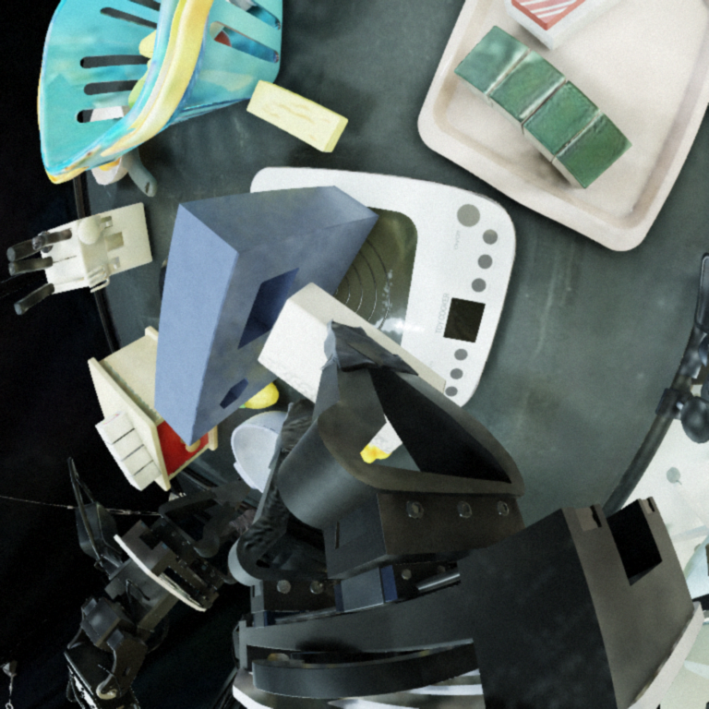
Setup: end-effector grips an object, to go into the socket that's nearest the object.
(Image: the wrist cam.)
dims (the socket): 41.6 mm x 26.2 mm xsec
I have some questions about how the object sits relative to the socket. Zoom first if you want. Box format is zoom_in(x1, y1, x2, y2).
zoom_in(180, 180, 390, 390)
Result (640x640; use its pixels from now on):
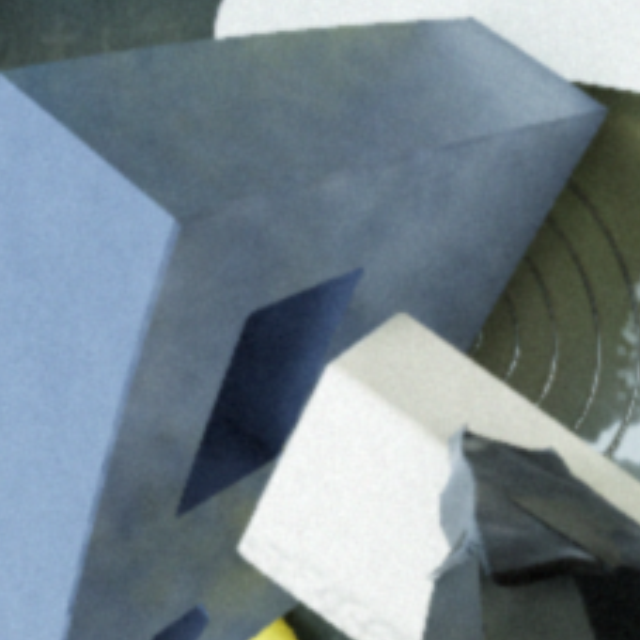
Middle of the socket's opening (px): [265, 394]
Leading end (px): [314, 431]
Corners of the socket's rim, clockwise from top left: [248, 313], [365, 265], [278, 456], [173, 520]
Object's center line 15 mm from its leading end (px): [400, 495]
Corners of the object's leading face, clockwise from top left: [326, 362], [402, 306], [306, 485], [233, 553]
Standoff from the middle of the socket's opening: 13.3 mm
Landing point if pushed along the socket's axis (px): [248, 374]

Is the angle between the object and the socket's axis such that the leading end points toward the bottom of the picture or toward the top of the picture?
Down

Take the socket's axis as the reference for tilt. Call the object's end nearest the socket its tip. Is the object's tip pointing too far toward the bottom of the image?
Yes

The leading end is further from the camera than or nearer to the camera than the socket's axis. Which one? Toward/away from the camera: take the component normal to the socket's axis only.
Nearer

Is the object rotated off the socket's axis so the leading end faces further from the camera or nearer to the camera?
Nearer

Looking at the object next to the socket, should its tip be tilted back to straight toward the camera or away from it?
Its tip should be tilted back away from the camera.

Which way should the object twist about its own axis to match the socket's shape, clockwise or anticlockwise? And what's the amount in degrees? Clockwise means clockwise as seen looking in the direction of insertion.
Anticlockwise, 2°
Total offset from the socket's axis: 10.2 mm
